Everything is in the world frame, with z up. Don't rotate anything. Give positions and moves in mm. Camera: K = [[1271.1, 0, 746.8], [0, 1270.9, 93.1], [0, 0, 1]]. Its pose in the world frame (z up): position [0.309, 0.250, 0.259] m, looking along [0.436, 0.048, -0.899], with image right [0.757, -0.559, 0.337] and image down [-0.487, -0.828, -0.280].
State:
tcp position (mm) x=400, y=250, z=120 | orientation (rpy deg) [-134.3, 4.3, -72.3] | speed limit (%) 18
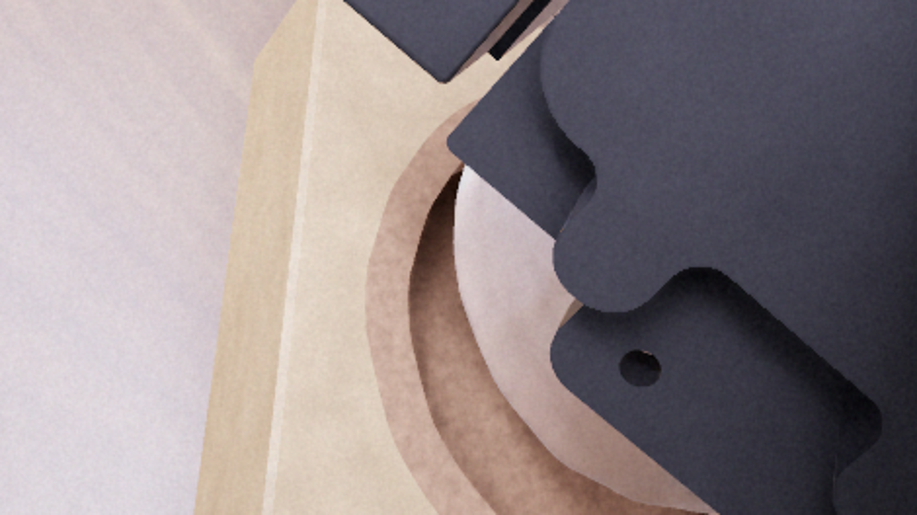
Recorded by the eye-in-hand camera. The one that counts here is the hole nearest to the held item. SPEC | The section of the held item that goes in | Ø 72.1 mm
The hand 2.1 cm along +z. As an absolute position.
x=400, y=250, z=141
